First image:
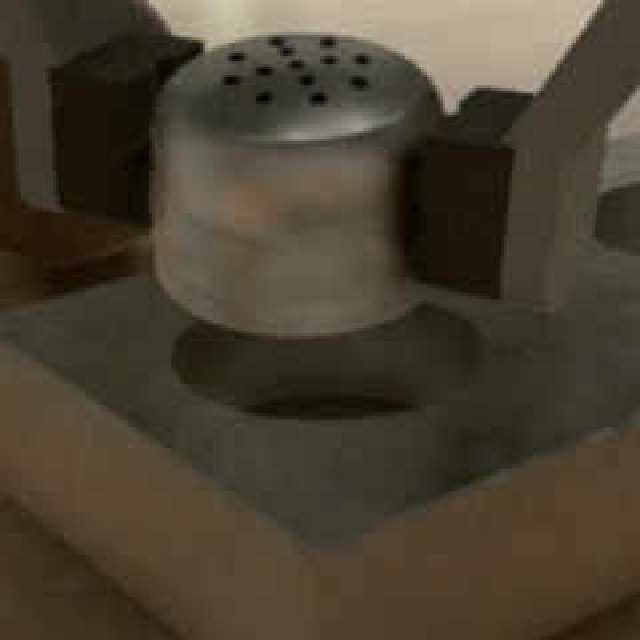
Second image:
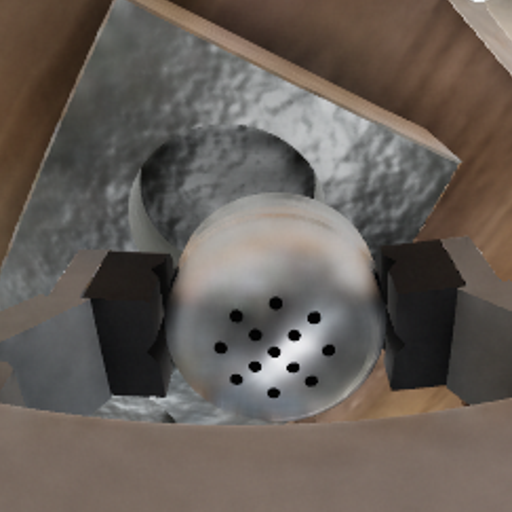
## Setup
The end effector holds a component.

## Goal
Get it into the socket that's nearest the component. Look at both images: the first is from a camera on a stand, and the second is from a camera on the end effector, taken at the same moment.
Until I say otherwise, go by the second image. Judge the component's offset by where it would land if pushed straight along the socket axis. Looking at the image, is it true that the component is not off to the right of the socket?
No

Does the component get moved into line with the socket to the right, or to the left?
left

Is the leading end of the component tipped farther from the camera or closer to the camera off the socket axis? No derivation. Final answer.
Farther

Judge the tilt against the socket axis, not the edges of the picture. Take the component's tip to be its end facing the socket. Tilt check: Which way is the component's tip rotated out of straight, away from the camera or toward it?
The tip is rotated 9° away from the camera.

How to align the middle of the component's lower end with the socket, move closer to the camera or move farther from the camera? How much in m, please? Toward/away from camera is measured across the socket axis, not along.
Closer, 0.0104 m

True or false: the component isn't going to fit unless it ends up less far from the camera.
True

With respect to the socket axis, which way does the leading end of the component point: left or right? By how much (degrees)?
Right, 4°

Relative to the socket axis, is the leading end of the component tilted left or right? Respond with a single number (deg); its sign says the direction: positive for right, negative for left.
4
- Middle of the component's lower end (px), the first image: (301, 254)
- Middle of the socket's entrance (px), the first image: (328, 349)
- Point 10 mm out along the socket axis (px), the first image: (325, 260)
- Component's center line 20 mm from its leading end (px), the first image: (297, 87)
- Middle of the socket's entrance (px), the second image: (227, 218)
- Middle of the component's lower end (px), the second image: (276, 286)
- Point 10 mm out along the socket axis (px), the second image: (226, 246)
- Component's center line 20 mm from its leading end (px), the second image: (274, 343)
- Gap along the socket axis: 0.0060 m
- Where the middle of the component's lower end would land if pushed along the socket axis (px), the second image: (273, 268)
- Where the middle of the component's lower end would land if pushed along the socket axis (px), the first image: (303, 304)

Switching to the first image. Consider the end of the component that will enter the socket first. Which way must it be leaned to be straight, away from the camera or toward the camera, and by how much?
Toward the camera, 10°

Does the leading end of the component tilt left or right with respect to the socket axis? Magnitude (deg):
0°
